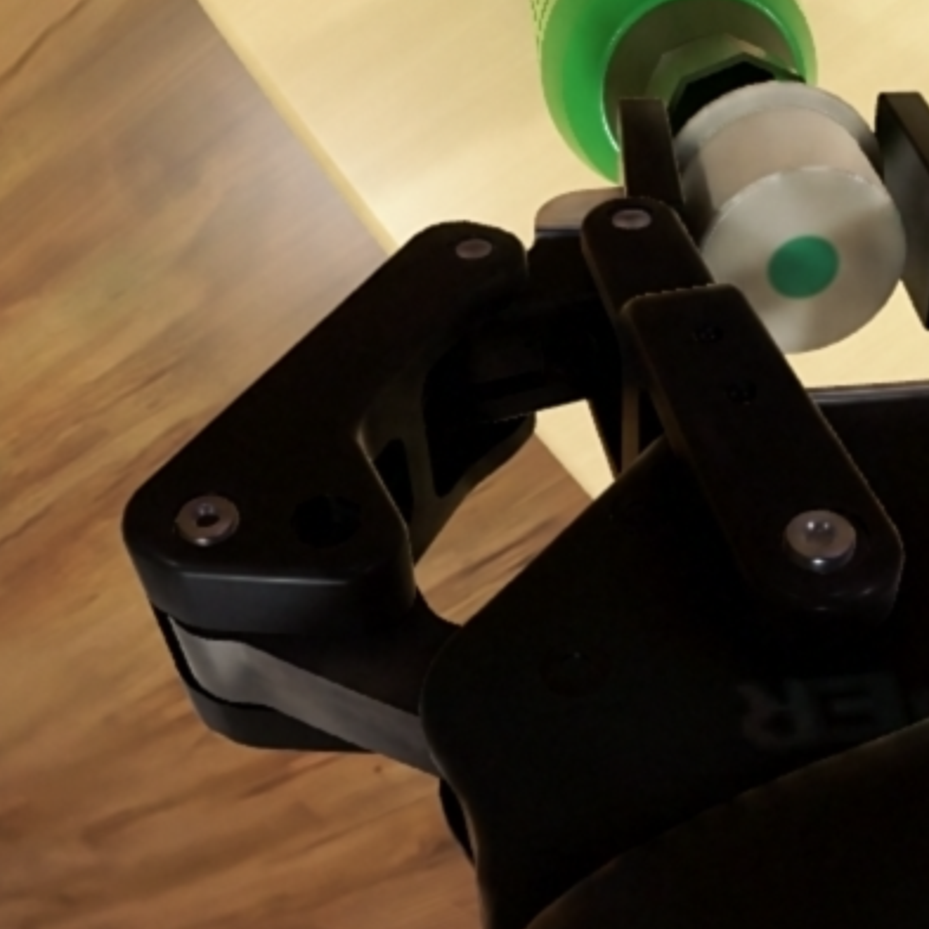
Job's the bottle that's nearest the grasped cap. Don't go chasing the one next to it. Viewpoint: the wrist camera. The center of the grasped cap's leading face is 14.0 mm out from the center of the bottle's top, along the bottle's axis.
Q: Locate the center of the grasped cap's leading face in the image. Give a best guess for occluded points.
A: (770, 188)
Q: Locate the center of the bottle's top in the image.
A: (739, 138)
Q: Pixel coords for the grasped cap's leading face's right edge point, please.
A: (882, 184)
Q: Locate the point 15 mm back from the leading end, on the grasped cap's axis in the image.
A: (791, 236)
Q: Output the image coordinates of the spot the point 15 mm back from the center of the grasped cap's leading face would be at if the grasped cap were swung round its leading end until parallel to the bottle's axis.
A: (796, 220)
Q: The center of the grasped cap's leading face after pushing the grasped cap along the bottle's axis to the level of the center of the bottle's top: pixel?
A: (750, 162)
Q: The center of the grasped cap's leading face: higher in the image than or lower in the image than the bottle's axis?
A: lower
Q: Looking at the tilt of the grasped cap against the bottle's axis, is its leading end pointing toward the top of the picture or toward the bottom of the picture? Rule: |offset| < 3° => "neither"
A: up
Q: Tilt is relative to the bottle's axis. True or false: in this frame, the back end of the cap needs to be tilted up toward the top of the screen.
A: True
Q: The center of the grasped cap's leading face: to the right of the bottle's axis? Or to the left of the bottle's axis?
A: right
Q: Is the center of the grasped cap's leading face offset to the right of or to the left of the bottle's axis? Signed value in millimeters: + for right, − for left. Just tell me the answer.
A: 2
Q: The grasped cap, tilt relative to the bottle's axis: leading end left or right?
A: right
